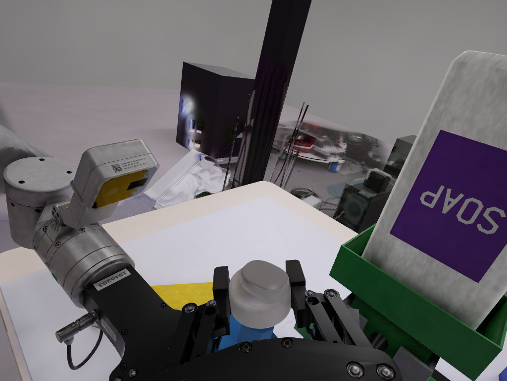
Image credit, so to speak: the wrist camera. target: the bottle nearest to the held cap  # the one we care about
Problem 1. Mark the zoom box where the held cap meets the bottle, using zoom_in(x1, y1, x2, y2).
zoom_in(220, 250, 320, 350)
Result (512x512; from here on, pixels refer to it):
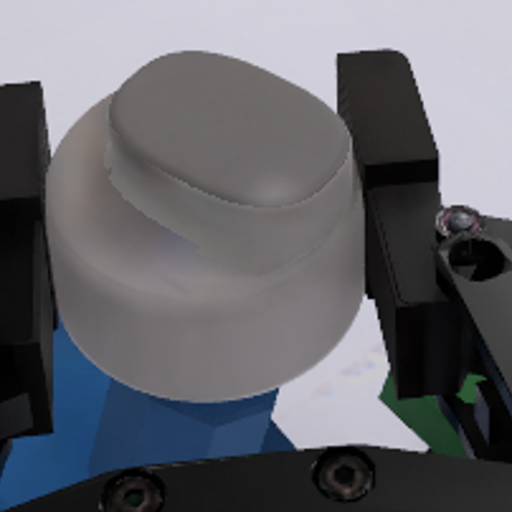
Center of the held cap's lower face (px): (209,268)
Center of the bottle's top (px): (205,350)
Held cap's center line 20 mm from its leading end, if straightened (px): (250,130)
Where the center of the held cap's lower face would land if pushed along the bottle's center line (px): (199,301)
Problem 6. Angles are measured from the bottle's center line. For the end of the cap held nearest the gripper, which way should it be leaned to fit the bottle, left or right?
right
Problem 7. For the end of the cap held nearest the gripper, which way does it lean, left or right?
left
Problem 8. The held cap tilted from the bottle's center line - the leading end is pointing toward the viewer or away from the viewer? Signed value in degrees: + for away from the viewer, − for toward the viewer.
5
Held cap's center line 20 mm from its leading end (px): (198,130)
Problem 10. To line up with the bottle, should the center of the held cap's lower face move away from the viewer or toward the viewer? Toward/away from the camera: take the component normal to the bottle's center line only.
Toward
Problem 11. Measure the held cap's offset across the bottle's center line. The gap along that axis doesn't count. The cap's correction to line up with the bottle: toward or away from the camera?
Toward
